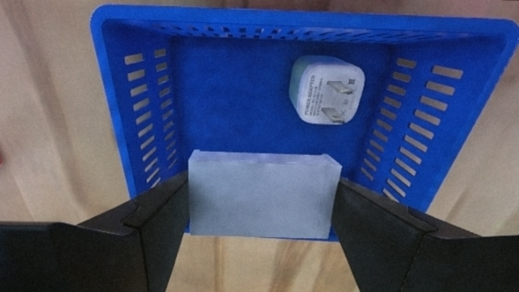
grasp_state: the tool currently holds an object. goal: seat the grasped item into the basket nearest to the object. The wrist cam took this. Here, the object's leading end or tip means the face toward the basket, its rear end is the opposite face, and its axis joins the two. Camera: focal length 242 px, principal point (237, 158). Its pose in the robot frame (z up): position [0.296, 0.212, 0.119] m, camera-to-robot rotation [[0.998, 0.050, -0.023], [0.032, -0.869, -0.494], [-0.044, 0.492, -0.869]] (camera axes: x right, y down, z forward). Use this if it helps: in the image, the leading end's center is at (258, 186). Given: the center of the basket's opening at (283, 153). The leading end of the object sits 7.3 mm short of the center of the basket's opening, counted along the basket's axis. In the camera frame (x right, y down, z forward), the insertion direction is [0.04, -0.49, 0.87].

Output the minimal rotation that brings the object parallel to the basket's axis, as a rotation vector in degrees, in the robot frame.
[11, -3, 0]
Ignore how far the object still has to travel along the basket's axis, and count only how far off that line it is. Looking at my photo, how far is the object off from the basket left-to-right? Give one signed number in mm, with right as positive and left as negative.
-13 mm
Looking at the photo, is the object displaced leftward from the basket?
Yes
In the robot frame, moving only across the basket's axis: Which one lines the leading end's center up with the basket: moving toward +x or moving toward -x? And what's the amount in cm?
+x, 1.0 cm
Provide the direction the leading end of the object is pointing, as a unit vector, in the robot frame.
[-0.06, -0.19, -0.98]
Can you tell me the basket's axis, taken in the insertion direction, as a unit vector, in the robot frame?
[0.00, 0.00, -1.00]
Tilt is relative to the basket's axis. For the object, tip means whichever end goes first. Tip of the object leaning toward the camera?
No
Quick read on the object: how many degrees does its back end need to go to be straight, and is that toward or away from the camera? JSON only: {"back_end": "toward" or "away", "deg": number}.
{"back_end": "away", "deg": 10}
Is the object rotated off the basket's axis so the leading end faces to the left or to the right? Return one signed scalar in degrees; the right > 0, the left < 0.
-6
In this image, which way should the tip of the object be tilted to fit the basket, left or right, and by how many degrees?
Right, 6 degrees
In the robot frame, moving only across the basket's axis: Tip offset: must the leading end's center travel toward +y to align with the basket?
Yes
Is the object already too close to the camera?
No
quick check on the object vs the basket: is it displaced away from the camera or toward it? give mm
away from the camera, 11 mm
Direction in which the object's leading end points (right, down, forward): [-0.02, -0.32, 0.95]
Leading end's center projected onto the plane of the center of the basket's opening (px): (258, 177)
